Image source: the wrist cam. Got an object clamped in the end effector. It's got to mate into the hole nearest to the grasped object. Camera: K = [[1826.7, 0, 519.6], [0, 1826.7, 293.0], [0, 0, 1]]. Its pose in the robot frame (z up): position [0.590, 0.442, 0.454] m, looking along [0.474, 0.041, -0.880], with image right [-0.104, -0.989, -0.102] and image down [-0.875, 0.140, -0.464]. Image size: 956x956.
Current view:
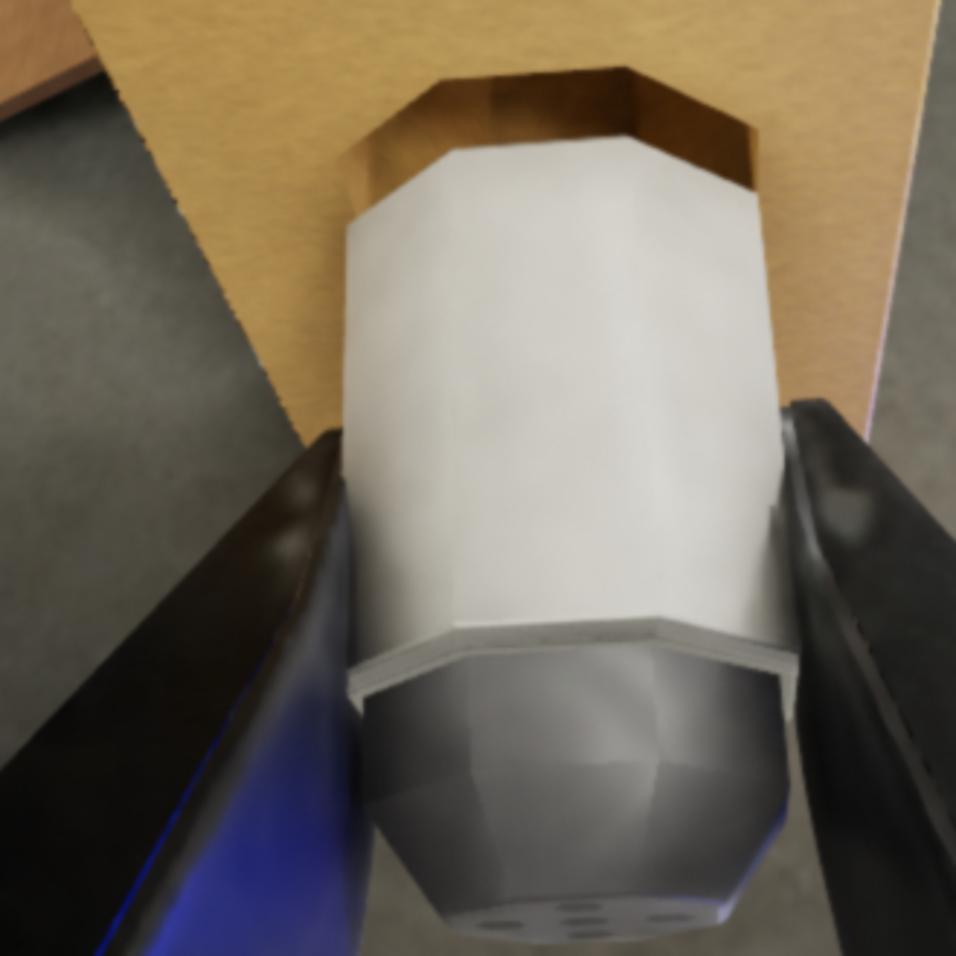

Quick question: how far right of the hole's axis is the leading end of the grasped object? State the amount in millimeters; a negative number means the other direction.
+0.2
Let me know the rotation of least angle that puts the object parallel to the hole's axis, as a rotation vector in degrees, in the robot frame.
[0, 0, 0]
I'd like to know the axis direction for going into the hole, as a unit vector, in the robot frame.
[1.00, -0.09, 0.00]
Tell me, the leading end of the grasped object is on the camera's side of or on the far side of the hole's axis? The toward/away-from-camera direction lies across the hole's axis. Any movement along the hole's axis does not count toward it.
Far side
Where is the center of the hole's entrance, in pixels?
[552, 189]
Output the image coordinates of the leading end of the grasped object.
[557, 242]
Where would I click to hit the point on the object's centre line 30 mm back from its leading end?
[578, 774]
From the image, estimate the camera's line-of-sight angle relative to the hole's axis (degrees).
58.8°
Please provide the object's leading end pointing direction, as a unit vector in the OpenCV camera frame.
[-0.03, -0.88, 0.47]
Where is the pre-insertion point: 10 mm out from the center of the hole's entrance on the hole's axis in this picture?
[557, 347]
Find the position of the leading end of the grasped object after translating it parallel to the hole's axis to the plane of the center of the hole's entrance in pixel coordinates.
[556, 202]
